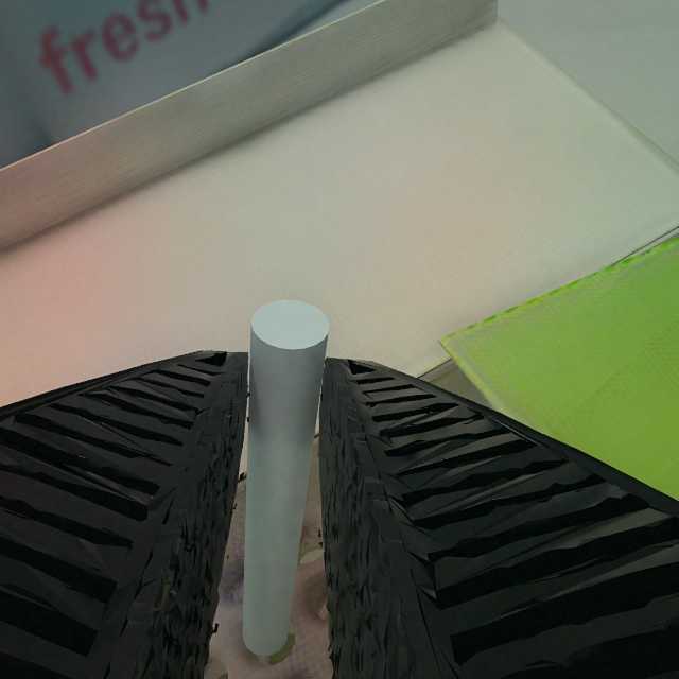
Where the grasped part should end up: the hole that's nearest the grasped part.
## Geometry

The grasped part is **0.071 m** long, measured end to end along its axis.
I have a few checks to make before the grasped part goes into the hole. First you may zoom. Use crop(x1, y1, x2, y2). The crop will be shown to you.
crop(140, 489, 330, 679)
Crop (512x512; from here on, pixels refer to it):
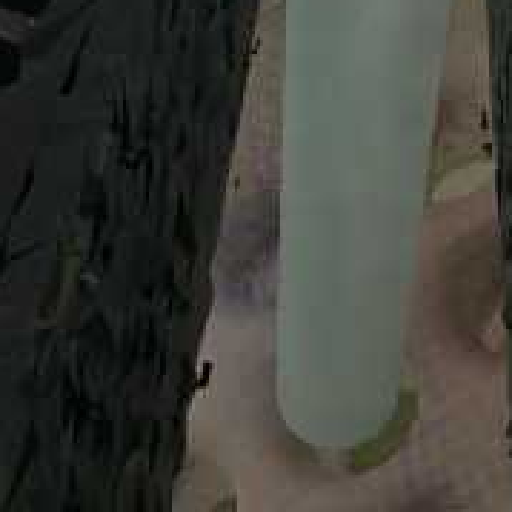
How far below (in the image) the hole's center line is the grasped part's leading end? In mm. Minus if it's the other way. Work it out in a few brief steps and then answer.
Leading end at (337, 392), hole at (353, 403)
Gap along the axis ≈ 4.5 mm
Pushed straight in, it lands at (350, 406)
Its miss has a component of 2.8 px down in the image
Scale that way ≈ 16.02 px/mm
Offset = 2.8 / 16.02 = 0.2 mm
=> 0.2
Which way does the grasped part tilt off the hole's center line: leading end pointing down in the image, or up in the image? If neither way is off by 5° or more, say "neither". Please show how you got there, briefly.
Leading end at (337, 392)
30 mm back along its center line: (358, 127)
If it were straight, that would be at (221, 277)
The difference has a component of 156.7 px up in the image
At about 19.07 px/mm, that's 156.7 / 19.07 = 8.2 mm
Its tail end leans asin(8.2 / 30) = 16° that way, so its leading end points down in the image
=> Down
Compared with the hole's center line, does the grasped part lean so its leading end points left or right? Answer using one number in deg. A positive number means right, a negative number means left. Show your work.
Leading end at (337, 392)
30 mm back along its center line: (358, 127)
If it were straight, that would be at (221, 277)
The difference has a component of 118.3 px right
At about 18.47 px/mm, that's 118.3 / 18.47 = 6.4 mm
Its tail end leans asin(6.4 / 30) = 12° that way, so its leading end points left
=> -12
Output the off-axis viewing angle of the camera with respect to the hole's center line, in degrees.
15°
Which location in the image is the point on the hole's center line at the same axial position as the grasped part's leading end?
(340, 389)
